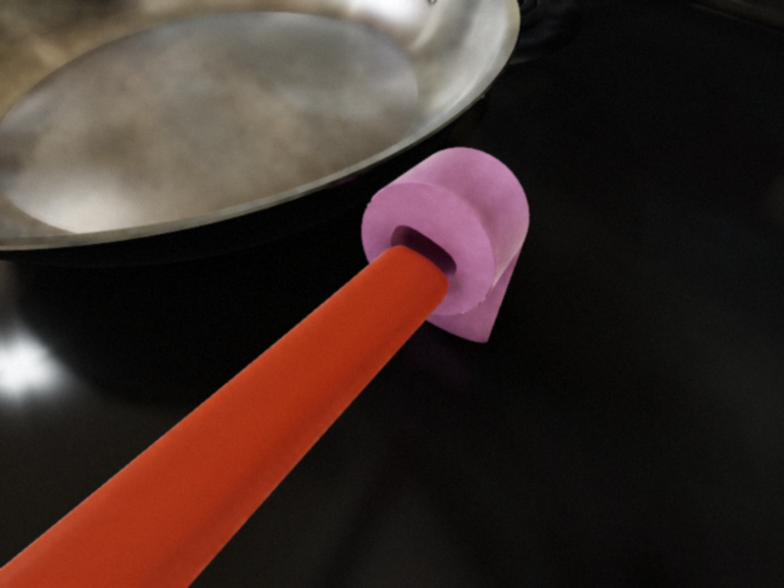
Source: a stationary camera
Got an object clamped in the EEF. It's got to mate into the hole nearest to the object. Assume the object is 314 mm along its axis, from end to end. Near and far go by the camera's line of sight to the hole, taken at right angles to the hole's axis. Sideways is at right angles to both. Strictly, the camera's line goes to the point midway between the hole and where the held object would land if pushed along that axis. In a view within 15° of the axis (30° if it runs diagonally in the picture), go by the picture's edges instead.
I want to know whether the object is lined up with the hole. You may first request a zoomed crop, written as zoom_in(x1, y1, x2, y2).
zoom_in(240, 170, 530, 460)
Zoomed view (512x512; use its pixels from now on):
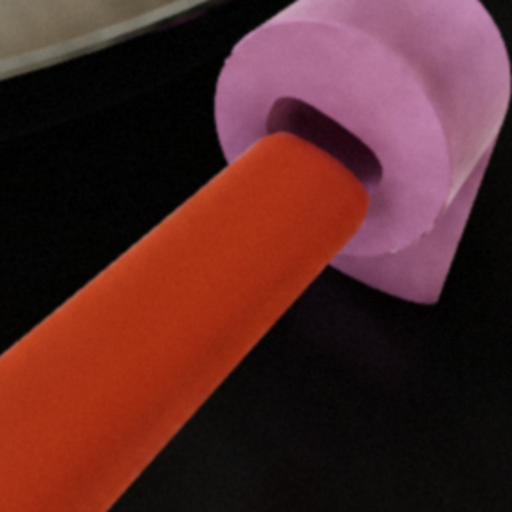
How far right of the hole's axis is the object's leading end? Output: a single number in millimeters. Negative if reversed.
+2
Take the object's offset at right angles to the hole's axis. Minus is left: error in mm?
2 mm
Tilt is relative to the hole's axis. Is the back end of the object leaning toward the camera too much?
Yes
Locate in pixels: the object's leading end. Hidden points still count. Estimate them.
(326, 167)
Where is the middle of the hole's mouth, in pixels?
(322, 148)
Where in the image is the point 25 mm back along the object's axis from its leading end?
(219, 271)
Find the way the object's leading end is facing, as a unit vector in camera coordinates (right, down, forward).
[0.50, -0.48, 0.72]
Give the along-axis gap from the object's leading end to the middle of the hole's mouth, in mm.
3 mm
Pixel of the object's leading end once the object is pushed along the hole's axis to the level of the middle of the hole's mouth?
(336, 157)
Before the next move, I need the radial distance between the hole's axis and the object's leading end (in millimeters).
2 mm
